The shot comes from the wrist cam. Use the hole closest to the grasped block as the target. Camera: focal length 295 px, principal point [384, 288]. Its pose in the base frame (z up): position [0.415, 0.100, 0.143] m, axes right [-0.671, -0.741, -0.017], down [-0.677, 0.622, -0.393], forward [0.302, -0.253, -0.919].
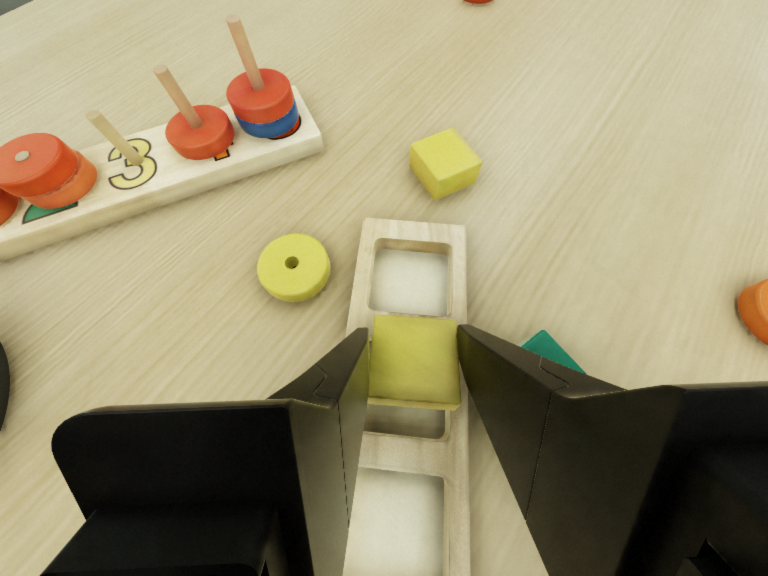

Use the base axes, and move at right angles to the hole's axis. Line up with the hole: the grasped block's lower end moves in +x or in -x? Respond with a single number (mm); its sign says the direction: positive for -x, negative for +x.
2.4
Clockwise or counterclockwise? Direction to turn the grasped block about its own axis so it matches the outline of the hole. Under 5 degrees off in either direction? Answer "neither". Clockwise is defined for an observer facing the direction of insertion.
neither
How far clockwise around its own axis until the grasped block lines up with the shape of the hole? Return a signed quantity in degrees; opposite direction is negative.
1.7
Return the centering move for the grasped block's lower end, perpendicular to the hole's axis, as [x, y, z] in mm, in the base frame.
[-2.4, 6.5, 0.0]
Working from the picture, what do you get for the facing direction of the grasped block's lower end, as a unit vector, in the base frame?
[-0.13, 0.14, -0.98]
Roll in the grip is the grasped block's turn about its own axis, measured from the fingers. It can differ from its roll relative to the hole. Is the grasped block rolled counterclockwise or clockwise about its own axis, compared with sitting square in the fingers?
clockwise
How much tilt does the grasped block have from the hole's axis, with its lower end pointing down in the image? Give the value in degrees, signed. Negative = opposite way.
11.0
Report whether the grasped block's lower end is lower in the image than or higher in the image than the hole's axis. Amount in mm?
higher, 6.1 mm
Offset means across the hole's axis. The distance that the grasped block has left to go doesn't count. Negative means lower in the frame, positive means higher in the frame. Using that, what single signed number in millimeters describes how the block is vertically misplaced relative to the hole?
+6.1 mm
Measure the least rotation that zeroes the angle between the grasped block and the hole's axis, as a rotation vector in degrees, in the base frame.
[-8, -7, 0]
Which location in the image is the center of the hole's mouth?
[402, 384]
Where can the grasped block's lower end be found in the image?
[411, 365]
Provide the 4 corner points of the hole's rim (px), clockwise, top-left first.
[361, 333], [451, 342], [450, 443], [348, 431]
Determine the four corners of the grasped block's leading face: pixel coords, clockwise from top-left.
[374, 325], [451, 331], [455, 411], [366, 404]
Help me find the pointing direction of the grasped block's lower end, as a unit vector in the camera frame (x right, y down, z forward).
[-0.01, 0.56, 0.83]
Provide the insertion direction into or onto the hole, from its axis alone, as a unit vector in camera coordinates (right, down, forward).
[0.02, 0.39, 0.92]
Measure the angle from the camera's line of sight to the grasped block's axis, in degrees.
20.3 degrees
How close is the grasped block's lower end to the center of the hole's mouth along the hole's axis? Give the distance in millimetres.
Can't tell exactly from nearly end-on: probably 1 to 15 mm. A look from the side would help.
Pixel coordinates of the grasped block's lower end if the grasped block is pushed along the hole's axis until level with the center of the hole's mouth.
[410, 369]
